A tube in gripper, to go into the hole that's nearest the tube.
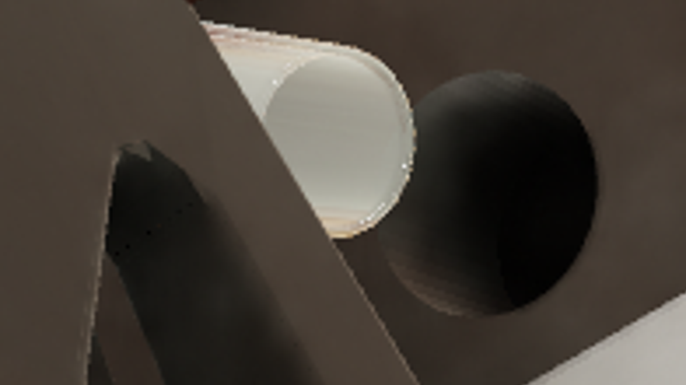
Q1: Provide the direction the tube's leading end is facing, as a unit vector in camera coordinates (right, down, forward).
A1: [0.64, 0.14, 0.75]

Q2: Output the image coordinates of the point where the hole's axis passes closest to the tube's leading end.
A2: (359, 142)

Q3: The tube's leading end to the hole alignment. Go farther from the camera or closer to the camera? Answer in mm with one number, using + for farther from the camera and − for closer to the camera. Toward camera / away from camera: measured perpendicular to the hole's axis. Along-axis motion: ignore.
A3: -1.9

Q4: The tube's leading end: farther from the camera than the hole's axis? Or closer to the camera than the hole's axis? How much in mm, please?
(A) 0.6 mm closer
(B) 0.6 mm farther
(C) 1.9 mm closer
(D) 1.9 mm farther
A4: D

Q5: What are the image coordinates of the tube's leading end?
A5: (332, 141)

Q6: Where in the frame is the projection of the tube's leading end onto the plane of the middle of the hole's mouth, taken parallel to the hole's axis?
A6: (455, 190)

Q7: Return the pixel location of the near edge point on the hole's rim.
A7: (588, 235)

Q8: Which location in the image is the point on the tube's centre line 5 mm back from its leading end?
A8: (285, 136)

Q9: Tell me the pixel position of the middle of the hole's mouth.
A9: (481, 192)

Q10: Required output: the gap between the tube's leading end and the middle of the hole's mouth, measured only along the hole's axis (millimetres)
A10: 15.4
